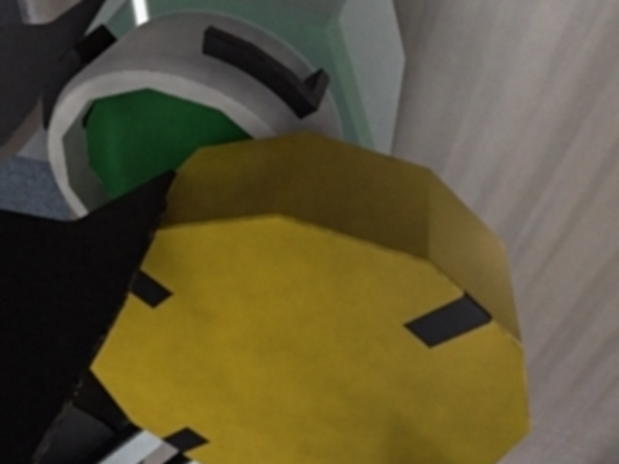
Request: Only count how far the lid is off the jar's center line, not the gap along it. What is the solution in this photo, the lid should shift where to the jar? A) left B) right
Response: A
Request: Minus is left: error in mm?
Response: 26.2 mm
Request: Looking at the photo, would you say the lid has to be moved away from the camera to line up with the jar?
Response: No
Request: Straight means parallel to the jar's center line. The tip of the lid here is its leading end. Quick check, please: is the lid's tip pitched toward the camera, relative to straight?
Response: No
